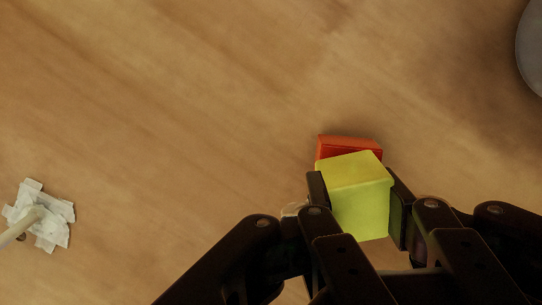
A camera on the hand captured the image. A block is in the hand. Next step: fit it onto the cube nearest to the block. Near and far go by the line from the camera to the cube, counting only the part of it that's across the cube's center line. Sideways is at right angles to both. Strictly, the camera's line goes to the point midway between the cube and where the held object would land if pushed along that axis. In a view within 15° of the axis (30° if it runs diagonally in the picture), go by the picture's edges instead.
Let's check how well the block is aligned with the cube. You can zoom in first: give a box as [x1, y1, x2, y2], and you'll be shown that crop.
[270, 100, 420, 250]
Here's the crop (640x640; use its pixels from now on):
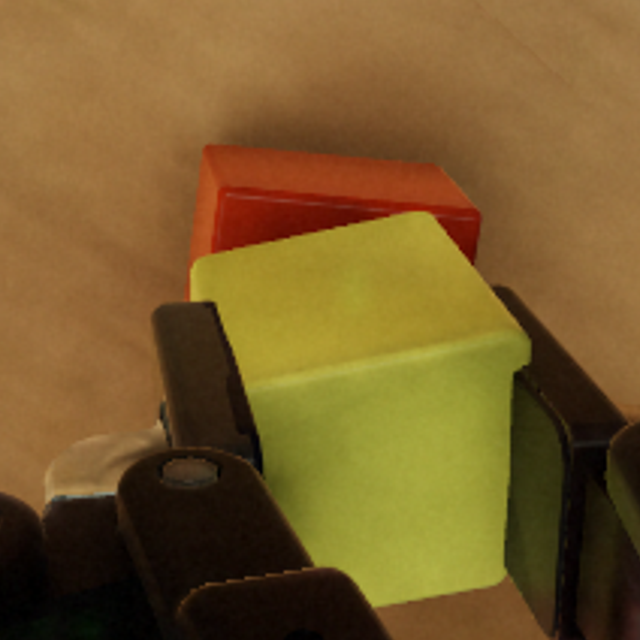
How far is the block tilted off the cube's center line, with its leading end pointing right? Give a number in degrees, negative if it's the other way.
0
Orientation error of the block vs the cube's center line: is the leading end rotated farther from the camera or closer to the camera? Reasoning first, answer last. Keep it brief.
If it were straight, the block would be seen about 20° from end-on
It's seen about 28° from end-on
Its tail end leans 28 - 20 = 8° farther from the camera, so its leading end points closer to the camera
Answer: closer
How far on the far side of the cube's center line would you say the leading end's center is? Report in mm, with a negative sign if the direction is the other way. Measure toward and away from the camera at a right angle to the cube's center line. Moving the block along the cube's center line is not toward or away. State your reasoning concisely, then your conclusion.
Leading end at (308, 341), cube at (333, 324)
Gap along the axis ≈ 9.6 mm
Pushed straight on, it lands at (298, 316)
Its miss has a component of 21.4 px closer to the camera
Scale that way ≈ 7.6 px/mm
Offset = 21.4 / 7.6 = 2.8 mm
Answer: -2.8
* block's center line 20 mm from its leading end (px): (345, 421)
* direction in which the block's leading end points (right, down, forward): [0.00, -0.35, 0.94]
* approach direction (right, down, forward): [0.06, -0.24, 0.97]
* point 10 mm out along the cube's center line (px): (346, 350)
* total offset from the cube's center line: 4.6 mm
